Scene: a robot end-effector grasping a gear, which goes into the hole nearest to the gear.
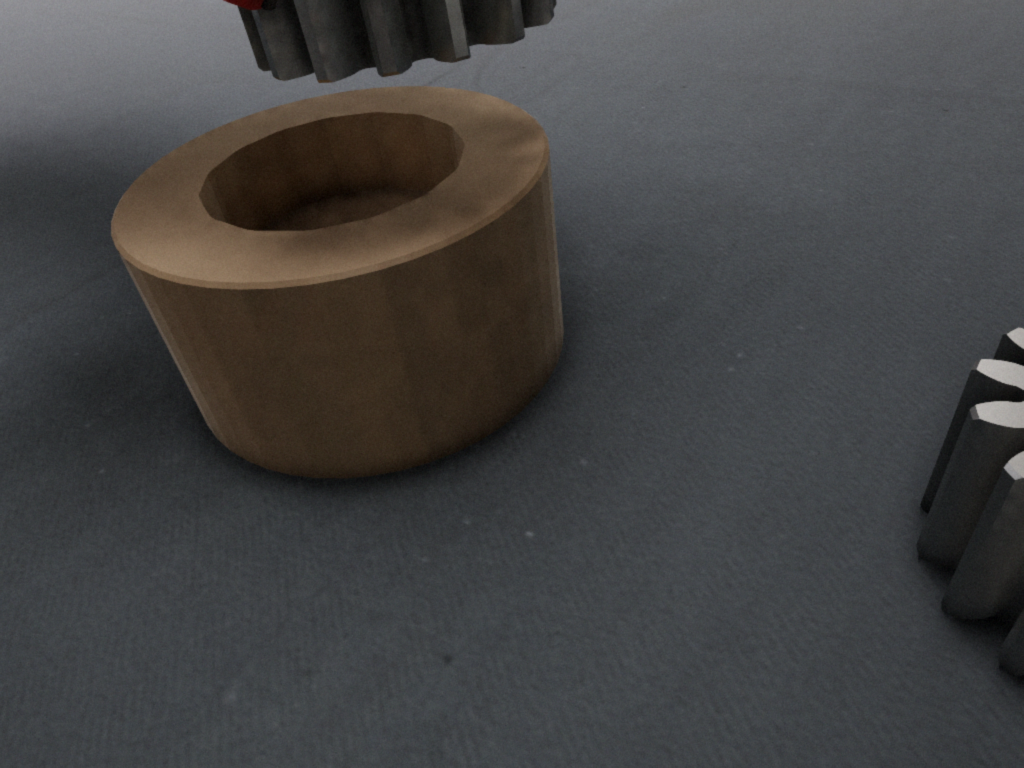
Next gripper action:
Swing the gear's tail end 4 deg toward the camera, pivoting on its bottom. Shift the gear 15 mm left and 8 mm away from the camera. Then slide it straight in.
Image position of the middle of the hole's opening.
x=333, y=164
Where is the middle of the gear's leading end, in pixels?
x=408, y=35
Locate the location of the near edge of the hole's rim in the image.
x=340, y=225
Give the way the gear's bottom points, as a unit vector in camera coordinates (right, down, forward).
[0.15, 0.79, 0.60]
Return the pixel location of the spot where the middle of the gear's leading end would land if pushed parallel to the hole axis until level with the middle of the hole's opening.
x=433, y=166
